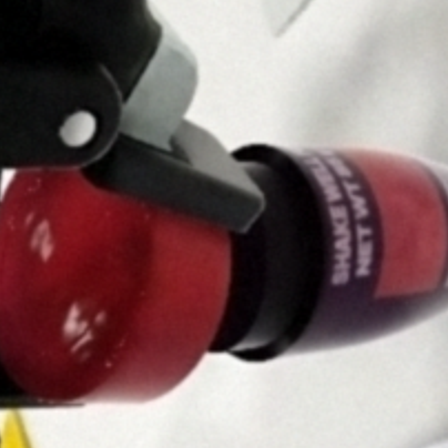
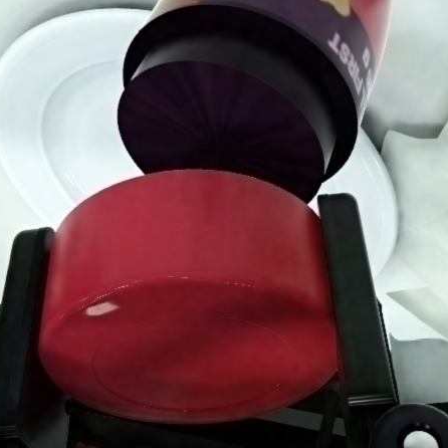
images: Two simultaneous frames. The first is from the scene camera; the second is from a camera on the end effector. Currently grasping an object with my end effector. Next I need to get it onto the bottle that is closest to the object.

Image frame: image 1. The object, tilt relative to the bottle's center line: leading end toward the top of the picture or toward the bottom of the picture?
down
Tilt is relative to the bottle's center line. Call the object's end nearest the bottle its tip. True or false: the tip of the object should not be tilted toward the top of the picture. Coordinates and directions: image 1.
False
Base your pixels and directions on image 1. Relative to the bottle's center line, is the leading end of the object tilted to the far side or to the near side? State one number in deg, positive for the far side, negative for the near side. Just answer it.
17
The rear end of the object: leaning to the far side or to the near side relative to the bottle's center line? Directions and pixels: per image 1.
near side
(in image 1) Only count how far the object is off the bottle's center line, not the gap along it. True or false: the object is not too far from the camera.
True
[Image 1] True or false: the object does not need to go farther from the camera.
False
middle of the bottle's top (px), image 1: (206, 262)
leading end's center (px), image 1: (132, 283)
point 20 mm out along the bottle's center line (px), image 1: (128, 267)
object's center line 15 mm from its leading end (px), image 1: (74, 270)
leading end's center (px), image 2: (192, 261)
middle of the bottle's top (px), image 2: (217, 149)
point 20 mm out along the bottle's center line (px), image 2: (180, 227)
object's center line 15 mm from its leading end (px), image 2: (193, 336)
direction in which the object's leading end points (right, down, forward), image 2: [-0.03, -0.75, 0.66]
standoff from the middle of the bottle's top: 22.5 mm
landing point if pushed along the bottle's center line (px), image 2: (231, 173)
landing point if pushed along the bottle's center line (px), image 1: (221, 275)
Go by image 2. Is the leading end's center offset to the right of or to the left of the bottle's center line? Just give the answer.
right
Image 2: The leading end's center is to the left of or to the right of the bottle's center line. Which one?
right
